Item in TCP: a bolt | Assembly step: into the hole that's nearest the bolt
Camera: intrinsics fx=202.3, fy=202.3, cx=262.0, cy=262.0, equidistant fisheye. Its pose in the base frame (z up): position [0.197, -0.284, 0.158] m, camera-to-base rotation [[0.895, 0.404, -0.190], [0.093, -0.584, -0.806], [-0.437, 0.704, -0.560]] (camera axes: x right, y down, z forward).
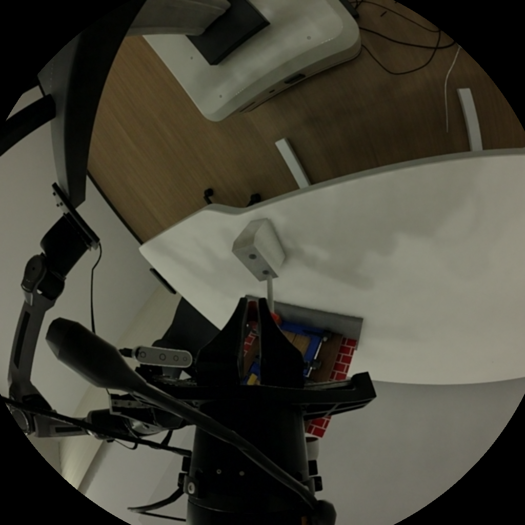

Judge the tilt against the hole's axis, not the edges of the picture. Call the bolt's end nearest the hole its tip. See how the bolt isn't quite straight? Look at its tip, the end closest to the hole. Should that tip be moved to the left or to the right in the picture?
Right
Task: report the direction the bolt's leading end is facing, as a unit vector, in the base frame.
[-0.42, -0.17, -0.89]
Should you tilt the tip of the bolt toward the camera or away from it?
toward
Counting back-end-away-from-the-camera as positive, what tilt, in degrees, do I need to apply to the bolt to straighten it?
7 degrees
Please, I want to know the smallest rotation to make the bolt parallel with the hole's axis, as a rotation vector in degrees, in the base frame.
[7, -3, -3]
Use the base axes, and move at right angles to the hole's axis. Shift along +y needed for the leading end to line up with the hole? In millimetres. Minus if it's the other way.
-3.3
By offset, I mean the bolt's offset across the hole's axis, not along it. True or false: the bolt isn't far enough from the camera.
True
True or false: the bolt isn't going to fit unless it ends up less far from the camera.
False
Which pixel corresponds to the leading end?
[269, 275]
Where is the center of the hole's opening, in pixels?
[265, 272]
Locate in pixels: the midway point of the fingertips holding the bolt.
[252, 307]
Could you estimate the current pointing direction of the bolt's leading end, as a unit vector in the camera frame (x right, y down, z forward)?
[0.00, -0.70, 0.72]
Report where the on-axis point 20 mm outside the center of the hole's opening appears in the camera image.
[264, 287]
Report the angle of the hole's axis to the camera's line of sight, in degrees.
54 degrees
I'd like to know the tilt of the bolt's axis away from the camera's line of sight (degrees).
48 degrees
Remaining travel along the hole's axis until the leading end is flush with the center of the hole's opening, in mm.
5.6 mm
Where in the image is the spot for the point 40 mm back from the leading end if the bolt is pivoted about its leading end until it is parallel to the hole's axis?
[267, 308]
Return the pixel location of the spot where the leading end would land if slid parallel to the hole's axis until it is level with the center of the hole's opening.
[269, 271]
